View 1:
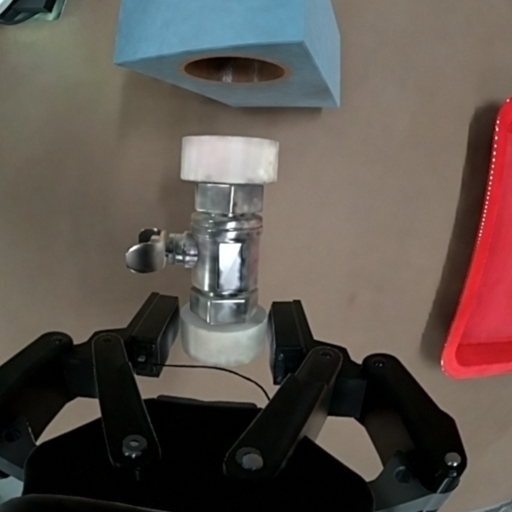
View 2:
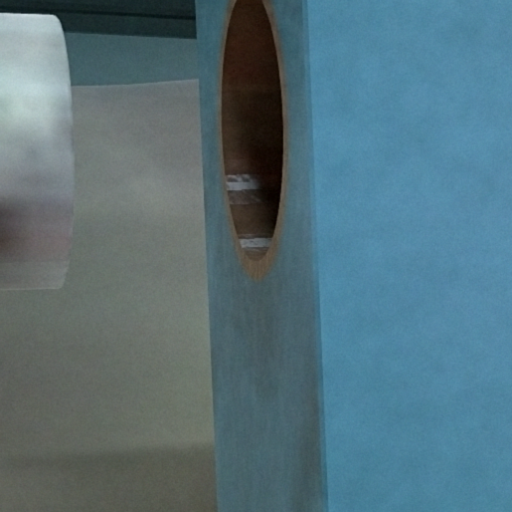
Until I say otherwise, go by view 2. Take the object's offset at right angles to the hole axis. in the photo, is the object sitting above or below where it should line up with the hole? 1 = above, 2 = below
2
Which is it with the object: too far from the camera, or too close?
Too far from the camera, 1.6 mm.
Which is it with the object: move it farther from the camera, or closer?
Move it closer to the camera, 1.6 mm.
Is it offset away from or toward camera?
Away
